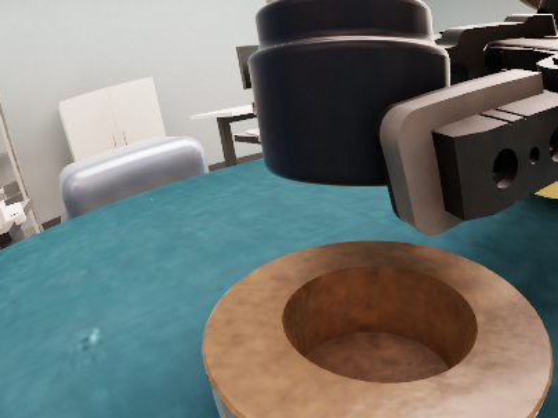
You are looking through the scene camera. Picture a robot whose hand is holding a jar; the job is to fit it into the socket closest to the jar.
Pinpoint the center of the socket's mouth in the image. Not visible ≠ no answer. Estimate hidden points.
[380, 311]
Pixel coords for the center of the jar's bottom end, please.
[356, 163]
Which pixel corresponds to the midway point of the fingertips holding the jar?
[356, 144]
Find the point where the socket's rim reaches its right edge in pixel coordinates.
[475, 316]
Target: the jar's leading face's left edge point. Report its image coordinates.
[268, 165]
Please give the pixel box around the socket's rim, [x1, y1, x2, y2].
[282, 265, 477, 383]
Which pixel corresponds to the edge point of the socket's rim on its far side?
[379, 265]
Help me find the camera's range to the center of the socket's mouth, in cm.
7.8 cm
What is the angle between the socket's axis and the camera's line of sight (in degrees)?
56°
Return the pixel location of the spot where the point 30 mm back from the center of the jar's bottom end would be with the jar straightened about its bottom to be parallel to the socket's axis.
[341, 27]
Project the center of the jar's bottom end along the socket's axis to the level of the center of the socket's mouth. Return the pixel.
[360, 269]
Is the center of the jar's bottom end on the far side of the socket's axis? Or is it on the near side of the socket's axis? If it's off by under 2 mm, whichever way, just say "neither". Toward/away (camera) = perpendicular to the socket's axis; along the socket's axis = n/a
Far side
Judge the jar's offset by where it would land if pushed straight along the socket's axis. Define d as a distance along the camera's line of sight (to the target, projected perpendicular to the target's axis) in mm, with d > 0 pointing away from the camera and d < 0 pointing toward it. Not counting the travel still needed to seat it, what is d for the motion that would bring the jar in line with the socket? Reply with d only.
-18.0
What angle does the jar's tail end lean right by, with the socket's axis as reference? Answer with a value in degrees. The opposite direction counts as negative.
1
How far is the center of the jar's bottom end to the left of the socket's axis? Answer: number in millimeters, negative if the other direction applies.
4.9
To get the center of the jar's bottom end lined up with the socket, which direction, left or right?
Right
